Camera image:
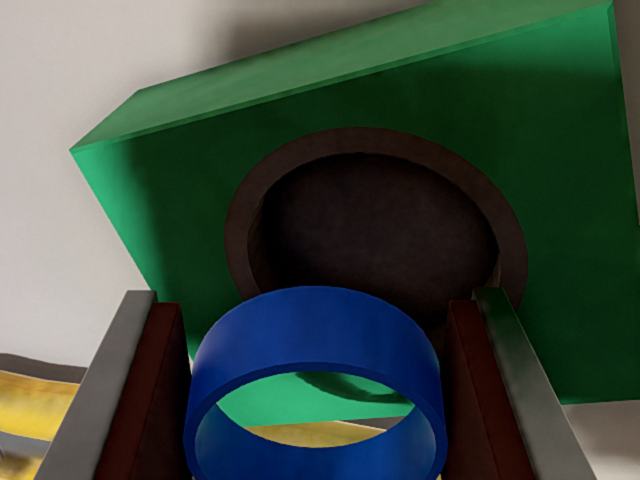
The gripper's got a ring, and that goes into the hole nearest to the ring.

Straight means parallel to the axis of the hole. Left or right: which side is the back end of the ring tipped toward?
Right
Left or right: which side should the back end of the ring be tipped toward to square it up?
Left
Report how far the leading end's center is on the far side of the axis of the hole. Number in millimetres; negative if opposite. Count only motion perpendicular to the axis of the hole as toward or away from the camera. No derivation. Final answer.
11.9
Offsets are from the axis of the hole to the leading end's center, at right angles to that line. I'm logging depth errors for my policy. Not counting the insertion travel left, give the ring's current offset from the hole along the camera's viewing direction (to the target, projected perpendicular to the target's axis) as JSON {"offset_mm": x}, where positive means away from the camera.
{"offset_mm": 11.9}
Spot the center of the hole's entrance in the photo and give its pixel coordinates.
x=369, y=266
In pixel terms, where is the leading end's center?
x=316, y=378
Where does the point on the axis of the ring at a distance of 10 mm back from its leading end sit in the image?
x=315, y=439
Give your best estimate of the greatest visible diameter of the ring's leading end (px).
245 px
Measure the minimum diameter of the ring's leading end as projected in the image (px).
170 px
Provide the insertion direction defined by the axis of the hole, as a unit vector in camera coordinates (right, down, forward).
[0.21, -0.56, 0.80]
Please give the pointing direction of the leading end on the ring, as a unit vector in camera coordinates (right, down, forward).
[0.01, -0.58, 0.81]
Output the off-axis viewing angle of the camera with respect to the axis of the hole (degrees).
38°
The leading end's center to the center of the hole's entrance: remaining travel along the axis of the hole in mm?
11.5 mm
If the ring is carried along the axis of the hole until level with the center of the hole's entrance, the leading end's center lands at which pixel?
x=333, y=322
